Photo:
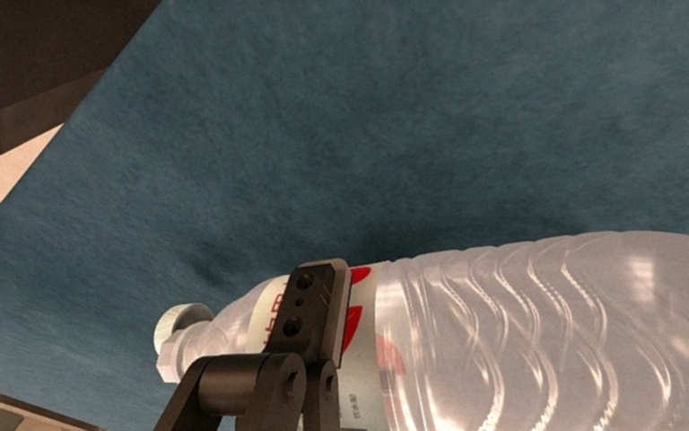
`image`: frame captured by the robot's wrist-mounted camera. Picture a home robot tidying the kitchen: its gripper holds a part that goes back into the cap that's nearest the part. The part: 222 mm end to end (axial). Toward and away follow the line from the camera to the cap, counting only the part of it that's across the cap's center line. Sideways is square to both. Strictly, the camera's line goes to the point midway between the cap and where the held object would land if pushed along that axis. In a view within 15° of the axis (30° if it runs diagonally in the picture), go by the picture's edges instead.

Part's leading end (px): (179, 355)
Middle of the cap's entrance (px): (195, 331)
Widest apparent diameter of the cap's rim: 53 px
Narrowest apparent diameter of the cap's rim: 37 px
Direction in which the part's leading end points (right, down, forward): [-0.93, 0.18, 0.31]
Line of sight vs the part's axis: 42 deg
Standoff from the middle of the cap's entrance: 2.3 mm
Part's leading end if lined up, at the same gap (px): (198, 331)
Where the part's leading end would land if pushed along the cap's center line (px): (175, 355)

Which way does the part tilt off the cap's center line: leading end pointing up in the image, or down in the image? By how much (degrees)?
Down, 2 deg

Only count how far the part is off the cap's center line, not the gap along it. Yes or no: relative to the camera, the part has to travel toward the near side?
No

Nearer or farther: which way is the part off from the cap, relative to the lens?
Nearer
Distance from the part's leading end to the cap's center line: 15.8 mm
